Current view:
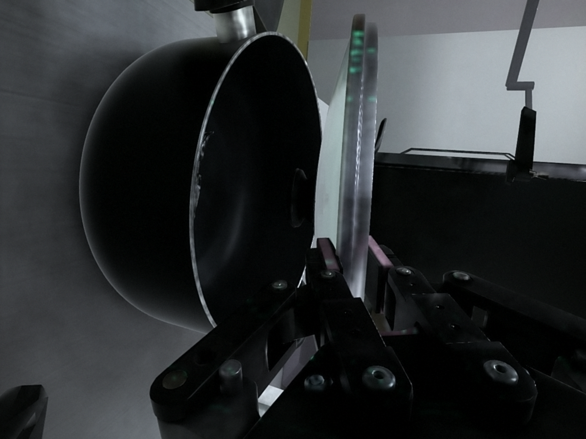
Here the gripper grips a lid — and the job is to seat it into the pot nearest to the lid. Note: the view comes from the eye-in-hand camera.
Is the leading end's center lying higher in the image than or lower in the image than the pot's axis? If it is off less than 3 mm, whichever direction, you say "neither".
neither
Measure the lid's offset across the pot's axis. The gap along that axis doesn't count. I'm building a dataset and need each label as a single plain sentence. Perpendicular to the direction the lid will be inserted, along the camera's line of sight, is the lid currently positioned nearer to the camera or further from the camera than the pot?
It is positioned nearer to the camera.
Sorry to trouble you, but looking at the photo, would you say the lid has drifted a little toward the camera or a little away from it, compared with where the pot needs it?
toward
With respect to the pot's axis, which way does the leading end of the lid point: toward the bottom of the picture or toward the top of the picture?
Down
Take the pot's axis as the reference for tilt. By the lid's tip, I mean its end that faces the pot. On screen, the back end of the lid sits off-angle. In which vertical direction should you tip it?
Down
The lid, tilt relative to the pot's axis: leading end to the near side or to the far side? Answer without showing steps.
Near side
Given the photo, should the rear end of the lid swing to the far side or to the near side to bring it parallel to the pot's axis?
Near side
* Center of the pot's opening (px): (281, 196)
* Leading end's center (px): (286, 198)
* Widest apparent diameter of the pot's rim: 308 px
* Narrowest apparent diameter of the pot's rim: 124 px
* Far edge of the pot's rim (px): (319, 200)
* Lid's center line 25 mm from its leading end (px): (318, 199)
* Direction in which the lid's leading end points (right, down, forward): [-0.98, -0.06, 0.17]
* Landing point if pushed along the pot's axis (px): (276, 196)
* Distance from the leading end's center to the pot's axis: 12.7 mm
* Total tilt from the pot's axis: 11 deg
